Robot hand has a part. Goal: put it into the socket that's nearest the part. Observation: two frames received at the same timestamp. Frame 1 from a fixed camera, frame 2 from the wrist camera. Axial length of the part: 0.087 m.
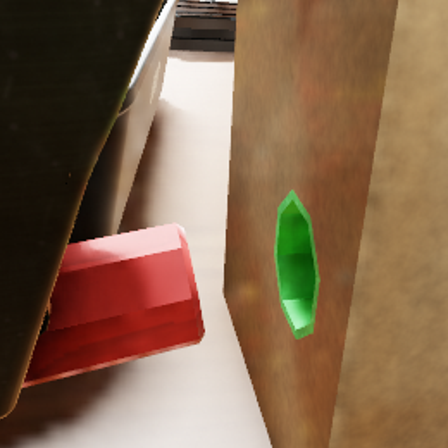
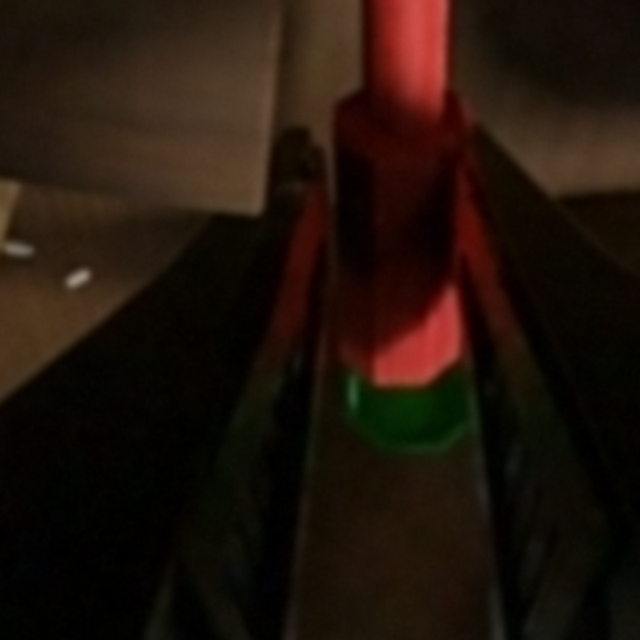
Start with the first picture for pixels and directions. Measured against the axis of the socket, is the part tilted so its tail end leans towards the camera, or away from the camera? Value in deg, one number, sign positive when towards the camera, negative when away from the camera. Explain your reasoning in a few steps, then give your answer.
If it were straight, the part would be seen about 83° from end-on
It's seen about 88° from end-on
Its tail end leans 88 - 83 = 5° away from the camera, so its leading end points towards the camera
Final answer: -5
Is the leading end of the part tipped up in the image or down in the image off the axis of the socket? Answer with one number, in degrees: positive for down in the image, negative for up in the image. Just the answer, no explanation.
-8
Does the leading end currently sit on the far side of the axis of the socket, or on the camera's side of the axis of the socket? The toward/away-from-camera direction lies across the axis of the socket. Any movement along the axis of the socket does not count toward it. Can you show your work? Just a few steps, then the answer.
The first picture: leading end at (194, 282), socket at (294, 265)
The second picture: leading end at (398, 344), socket at (412, 392)
Let g be the gap along the axis, d the offset away from the first picture's camera, and s the offset downward in the first picture
s ≈ 1.1 mm
In the first picture it looks 12.3 mm out along the axis: 0.96 g + 0.29 d = 12.3
In the second picture it looks -2.1 mm across the axis (right is positive): 0.78 d - 0.62 s = -2.1
Solving: g = 13.4 mm, d = -1.8 mm
Final answer: camera's side
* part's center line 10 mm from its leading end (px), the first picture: (109, 301)
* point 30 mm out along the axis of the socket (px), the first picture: (47, 285)
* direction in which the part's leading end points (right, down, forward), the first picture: [0.96, -0.19, 0.23]
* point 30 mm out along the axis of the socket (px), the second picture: (419, 267)
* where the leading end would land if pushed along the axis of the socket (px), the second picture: (397, 393)
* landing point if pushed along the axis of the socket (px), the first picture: (299, 273)
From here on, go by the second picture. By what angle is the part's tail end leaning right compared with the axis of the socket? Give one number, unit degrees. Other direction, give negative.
0
